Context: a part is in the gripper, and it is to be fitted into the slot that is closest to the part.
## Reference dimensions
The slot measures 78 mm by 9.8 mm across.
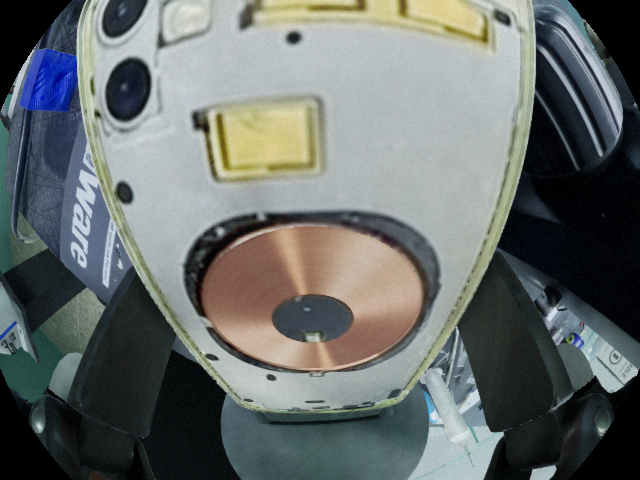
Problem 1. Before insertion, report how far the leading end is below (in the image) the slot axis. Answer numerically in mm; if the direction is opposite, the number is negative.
1
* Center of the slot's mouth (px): (324, 415)
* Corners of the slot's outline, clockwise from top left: (255, 408), (391, 399), (394, 414), (254, 423)
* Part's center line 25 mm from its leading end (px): (319, 390)
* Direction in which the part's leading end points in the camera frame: [0.03, 0.83, 0.56]
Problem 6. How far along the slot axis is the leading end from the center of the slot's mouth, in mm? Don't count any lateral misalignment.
Can't tell exactly from nearly end-on: about 15 to 30 mm. A look from the side would help.
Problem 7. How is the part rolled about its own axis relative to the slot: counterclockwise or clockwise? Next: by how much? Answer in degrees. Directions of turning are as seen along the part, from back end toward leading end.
2 deg clockwise
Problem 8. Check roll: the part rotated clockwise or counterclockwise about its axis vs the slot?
Clockwise
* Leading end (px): (320, 406)
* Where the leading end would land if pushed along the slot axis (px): (321, 417)
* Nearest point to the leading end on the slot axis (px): (324, 405)
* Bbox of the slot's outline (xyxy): [254, 399, 394, 423]
